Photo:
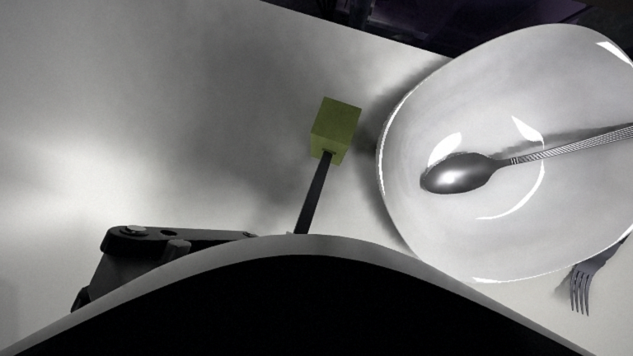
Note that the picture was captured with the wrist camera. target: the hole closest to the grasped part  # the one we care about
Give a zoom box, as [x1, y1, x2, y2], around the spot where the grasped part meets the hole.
[270, 110, 370, 210]
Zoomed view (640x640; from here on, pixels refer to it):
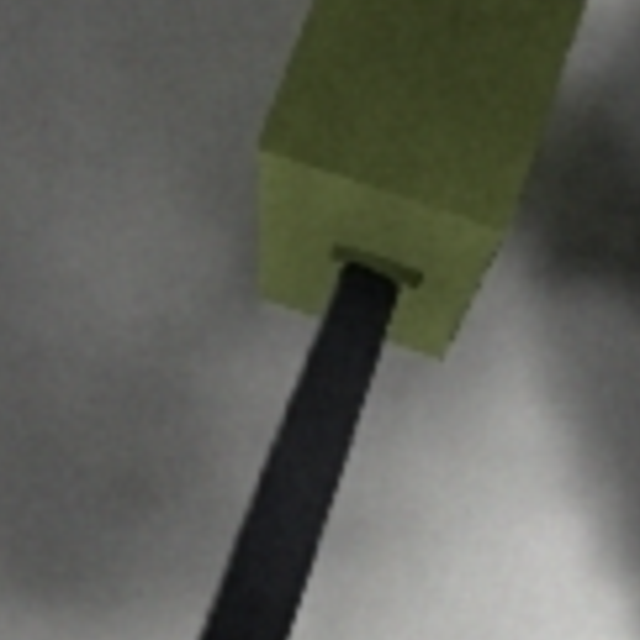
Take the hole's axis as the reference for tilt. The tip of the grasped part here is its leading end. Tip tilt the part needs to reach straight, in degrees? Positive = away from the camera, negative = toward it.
-5.5°
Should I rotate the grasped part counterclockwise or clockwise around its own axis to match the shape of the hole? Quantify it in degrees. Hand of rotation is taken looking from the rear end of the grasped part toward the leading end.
Can't tell exactly from this view: probably between 13.0° clockwise and 25.0° counterclockwise. I'd look again from closer, or from another side.
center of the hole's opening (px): (376, 265)
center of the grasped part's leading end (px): (373, 271)
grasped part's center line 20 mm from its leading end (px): (328, 399)
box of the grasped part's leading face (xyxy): [344, 255, 402, 287]
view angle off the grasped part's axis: 64.4°
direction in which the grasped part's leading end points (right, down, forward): [0.32, -0.90, 0.30]
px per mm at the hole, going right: 7.3
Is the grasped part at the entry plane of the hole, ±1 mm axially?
yes
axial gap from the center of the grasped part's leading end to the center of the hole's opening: 0.9 mm
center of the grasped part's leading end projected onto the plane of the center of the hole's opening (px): (375, 265)
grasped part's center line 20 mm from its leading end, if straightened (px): (326, 403)
